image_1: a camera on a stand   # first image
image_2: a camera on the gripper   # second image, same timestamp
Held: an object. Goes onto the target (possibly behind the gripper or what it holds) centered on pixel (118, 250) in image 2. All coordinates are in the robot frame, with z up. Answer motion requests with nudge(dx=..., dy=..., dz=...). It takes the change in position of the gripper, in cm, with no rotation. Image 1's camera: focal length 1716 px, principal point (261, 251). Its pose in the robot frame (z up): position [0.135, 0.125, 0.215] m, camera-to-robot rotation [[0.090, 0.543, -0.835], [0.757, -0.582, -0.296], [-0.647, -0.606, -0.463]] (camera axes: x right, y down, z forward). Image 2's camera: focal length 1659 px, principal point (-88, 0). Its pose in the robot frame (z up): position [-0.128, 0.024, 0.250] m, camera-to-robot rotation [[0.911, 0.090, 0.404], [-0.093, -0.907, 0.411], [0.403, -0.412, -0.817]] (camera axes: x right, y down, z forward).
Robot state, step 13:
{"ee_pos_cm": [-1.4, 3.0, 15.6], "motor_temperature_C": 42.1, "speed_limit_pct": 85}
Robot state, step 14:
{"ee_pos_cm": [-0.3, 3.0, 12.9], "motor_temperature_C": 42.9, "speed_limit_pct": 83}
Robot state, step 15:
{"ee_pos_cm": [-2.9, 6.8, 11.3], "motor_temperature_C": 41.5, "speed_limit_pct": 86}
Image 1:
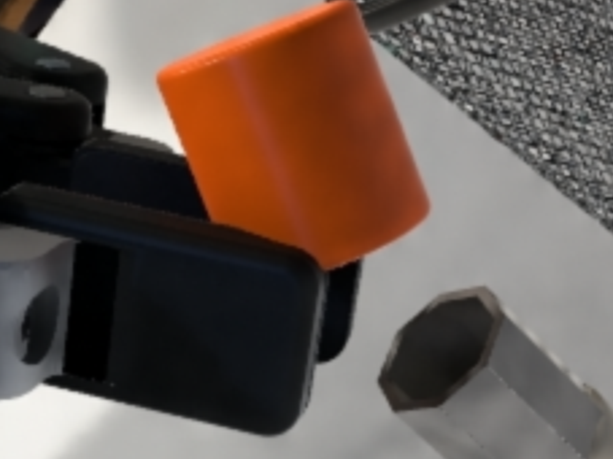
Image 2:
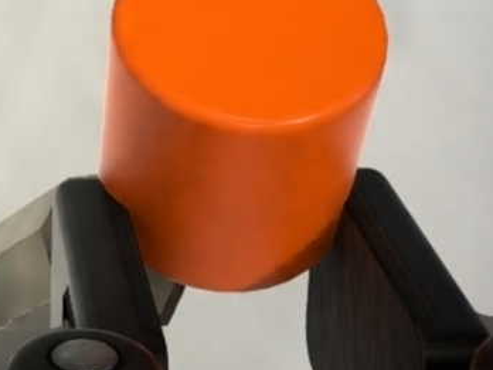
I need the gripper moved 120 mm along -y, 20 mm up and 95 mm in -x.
nudge(dx=-9.5, dy=-12.0, dz=2.0)

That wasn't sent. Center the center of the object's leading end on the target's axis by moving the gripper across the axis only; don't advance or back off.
nudge(dx=0.0, dy=0.0, dz=0.0)
